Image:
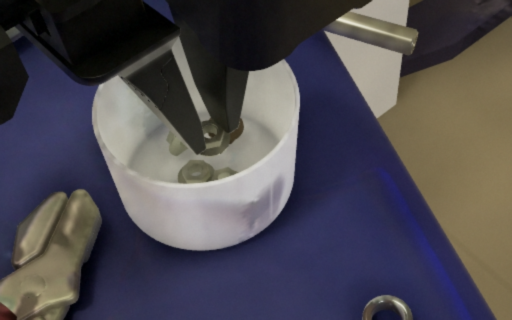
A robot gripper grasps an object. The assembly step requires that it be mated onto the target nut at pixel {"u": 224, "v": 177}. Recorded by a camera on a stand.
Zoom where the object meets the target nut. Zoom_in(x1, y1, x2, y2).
zoom_in(150, 100, 270, 220)
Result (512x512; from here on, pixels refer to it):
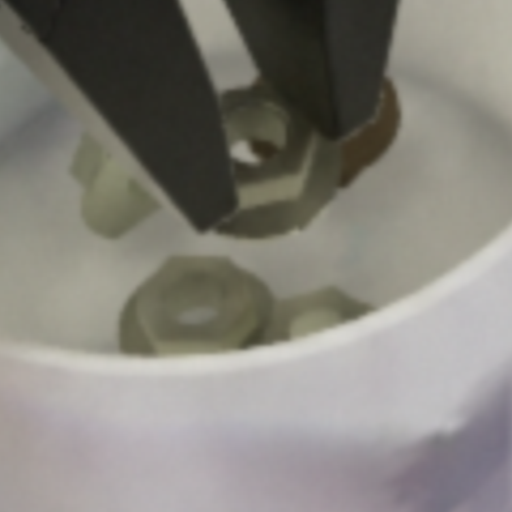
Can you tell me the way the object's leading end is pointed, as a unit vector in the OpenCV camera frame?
[-0.04, 0.47, 0.88]
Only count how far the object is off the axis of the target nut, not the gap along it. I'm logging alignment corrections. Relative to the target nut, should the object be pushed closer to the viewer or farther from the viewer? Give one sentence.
It should be pushed closer to the viewer.
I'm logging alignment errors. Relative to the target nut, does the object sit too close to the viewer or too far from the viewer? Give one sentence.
It sits too far from the viewer.
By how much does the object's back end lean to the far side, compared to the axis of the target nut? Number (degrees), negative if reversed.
-8
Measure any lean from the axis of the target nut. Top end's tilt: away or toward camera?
toward
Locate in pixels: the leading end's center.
x=254, y=166
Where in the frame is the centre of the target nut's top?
x=318, y=332
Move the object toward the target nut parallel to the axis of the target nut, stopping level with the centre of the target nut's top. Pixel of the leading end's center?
x=274, y=298
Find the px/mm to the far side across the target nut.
9.9
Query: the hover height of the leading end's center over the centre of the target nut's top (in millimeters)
18.6 mm
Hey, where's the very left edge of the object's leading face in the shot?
x=167, y=176
